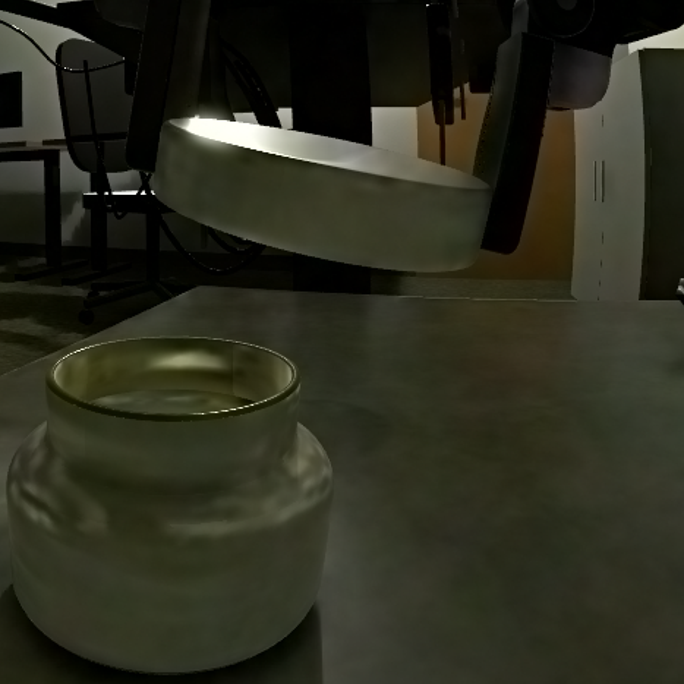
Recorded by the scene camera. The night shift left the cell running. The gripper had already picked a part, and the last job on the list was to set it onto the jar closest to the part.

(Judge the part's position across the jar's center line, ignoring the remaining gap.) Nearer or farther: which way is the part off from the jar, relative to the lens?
Nearer
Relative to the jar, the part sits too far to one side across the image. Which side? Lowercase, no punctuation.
right
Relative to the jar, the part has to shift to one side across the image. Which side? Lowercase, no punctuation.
left
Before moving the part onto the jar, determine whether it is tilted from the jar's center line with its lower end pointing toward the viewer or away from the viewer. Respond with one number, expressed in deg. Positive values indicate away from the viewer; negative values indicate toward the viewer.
8
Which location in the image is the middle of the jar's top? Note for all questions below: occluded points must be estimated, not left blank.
[173, 368]
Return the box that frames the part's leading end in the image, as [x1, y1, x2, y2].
[153, 176, 476, 272]
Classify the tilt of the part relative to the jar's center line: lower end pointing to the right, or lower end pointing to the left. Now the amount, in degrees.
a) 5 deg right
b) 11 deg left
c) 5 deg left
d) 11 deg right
b
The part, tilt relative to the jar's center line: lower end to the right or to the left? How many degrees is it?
11 deg left
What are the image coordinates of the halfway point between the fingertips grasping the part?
[314, 227]
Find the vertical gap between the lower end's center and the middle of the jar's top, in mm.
37
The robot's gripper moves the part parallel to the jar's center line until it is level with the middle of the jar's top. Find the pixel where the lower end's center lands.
[308, 399]
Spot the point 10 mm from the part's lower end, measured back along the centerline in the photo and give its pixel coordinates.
[326, 163]
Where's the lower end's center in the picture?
[316, 214]
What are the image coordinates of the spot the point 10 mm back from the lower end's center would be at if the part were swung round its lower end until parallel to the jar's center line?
[316, 162]
